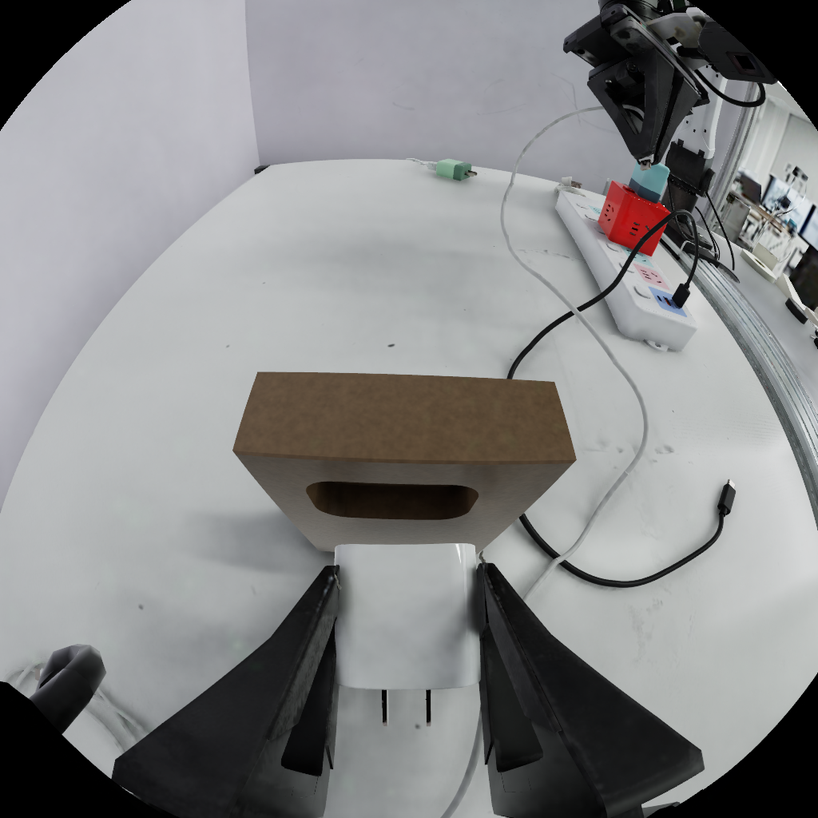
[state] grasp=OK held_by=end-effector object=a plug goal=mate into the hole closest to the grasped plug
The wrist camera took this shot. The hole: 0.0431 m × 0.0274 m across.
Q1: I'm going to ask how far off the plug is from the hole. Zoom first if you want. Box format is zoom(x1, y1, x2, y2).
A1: zoom(160, 430, 540, 810)
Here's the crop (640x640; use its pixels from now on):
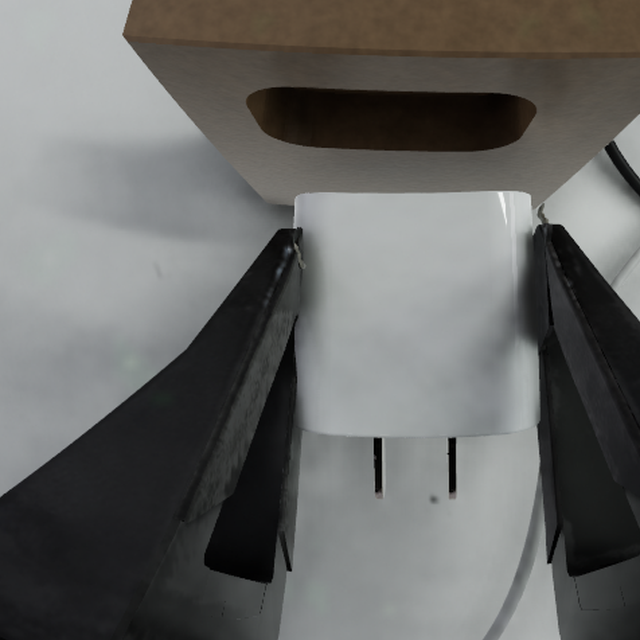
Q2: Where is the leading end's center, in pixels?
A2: (413, 204)
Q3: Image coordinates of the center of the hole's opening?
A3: (391, 125)
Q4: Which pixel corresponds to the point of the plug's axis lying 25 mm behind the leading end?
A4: (414, 334)
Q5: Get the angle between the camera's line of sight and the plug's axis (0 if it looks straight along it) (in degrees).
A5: 82
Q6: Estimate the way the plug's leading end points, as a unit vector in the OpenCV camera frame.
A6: [-0.01, -0.85, 0.53]
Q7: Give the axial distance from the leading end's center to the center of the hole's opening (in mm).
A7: 7.6
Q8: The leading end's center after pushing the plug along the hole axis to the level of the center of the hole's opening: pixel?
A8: (413, 166)
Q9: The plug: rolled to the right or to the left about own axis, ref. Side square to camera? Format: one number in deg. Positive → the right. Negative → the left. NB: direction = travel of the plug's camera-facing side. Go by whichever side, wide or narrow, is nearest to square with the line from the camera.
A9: -2
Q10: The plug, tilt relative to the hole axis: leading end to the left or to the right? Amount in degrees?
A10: 1 deg left
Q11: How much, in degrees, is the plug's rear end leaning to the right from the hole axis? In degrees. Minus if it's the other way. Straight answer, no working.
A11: 1
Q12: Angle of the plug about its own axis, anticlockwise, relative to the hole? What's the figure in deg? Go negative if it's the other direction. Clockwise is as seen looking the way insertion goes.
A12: 4
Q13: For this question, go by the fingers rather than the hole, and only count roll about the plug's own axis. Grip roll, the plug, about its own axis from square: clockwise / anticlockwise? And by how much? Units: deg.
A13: 2 deg anticlockwise
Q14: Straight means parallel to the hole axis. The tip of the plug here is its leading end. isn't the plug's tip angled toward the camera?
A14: yes
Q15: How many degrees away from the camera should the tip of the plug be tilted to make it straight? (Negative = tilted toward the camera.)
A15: 3°
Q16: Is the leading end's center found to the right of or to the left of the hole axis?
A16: Right
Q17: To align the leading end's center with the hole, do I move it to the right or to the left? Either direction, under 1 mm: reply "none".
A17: Left
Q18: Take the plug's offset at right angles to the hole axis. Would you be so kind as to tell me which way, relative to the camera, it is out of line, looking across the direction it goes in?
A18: Away from the camera
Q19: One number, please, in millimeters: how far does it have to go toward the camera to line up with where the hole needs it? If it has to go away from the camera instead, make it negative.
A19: +23.9 mm
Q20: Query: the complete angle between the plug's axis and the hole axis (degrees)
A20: 3
